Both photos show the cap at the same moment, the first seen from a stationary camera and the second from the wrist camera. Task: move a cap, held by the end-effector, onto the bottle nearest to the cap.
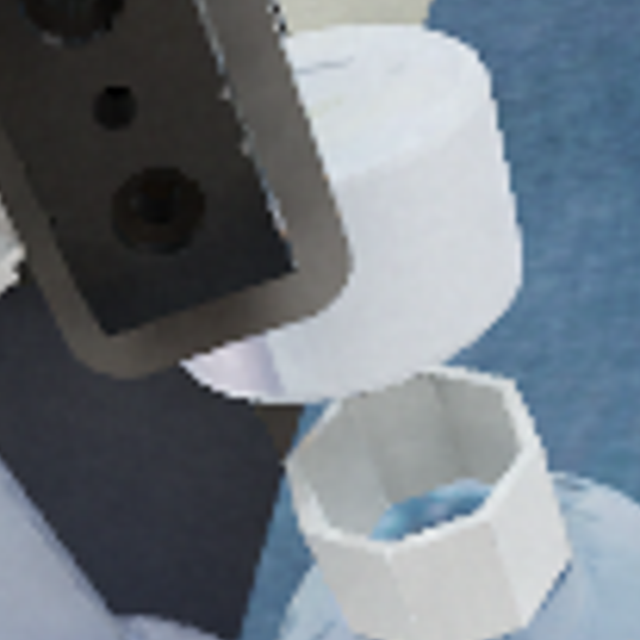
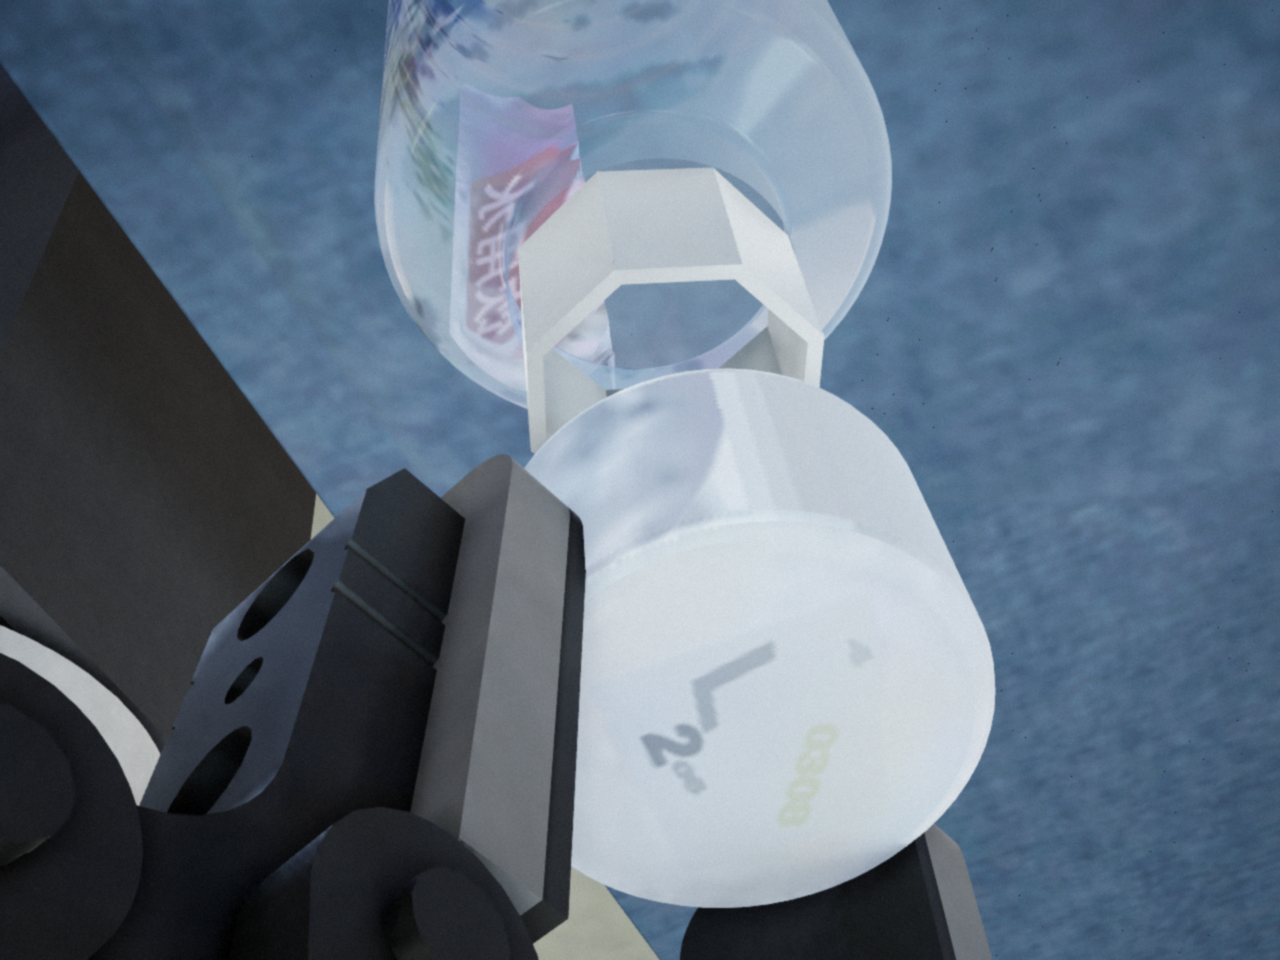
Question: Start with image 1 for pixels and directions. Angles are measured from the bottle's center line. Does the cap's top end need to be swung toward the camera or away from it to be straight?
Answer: The top end needs to be swung toward the camera.
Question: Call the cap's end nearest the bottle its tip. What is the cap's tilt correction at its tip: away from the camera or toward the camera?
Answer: The tip needs 4° away from the camera.
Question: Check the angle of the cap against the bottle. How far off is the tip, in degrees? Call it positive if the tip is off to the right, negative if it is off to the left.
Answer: -5°
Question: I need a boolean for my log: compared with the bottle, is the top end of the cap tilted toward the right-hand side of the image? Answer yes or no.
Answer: yes
